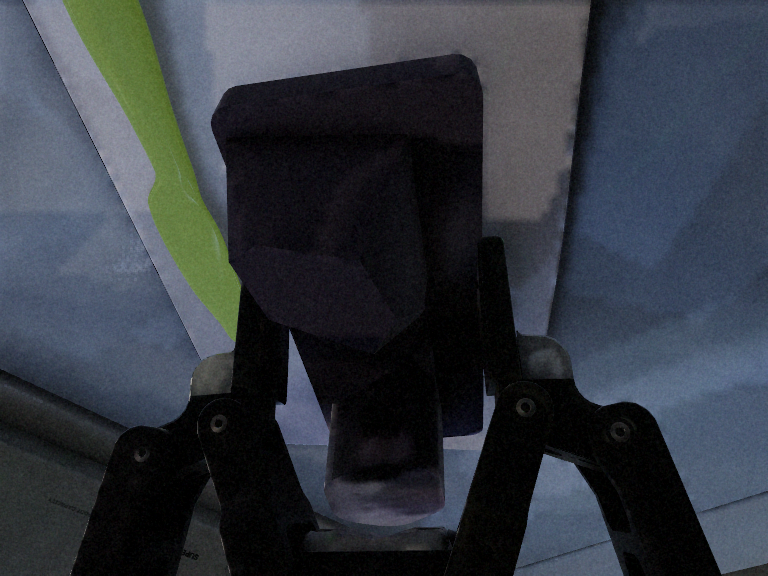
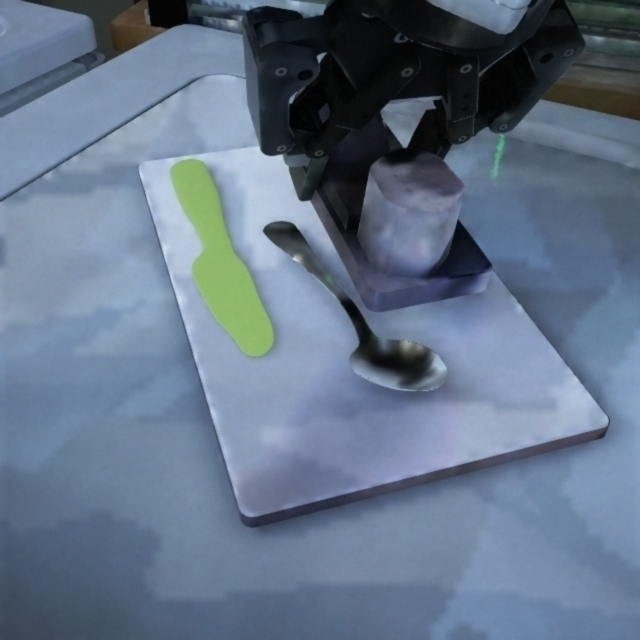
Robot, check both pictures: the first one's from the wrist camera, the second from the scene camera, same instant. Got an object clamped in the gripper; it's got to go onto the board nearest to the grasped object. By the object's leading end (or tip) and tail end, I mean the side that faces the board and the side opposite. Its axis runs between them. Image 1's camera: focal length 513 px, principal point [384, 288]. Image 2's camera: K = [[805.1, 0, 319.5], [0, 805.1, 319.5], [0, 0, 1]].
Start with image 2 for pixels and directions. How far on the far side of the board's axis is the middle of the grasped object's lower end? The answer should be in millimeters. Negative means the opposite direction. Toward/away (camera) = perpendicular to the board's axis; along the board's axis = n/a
6
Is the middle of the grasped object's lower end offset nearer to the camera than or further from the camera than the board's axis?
Further
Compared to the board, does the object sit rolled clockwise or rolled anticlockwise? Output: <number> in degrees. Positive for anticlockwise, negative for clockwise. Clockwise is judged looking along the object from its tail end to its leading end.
1
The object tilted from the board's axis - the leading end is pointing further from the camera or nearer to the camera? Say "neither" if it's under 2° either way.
Further
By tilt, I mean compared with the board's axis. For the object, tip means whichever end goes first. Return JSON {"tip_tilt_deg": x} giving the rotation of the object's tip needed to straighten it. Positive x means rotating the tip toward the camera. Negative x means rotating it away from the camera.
{"tip_tilt_deg": 4}
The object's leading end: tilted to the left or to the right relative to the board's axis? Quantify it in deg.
6° left
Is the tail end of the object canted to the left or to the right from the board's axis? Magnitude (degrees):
6° right
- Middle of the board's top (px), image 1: [339, 237]
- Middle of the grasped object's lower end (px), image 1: [383, 298]
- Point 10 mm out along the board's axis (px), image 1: [334, 253]
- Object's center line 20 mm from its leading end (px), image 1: [382, 349]
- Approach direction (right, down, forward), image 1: [0.10, -0.65, 0.75]
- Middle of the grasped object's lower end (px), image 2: [371, 205]
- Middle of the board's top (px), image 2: [330, 266]
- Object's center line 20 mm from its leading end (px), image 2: [378, 170]
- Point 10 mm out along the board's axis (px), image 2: [331, 249]
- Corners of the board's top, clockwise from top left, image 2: [136, 161], [378, 128], [622, 422], [242, 517]
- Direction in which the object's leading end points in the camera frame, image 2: [-0.12, 0.72, 0.68]
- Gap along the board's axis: 33 mm
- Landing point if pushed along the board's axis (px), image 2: [367, 260]
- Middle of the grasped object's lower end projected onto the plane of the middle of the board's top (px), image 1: [393, 238]
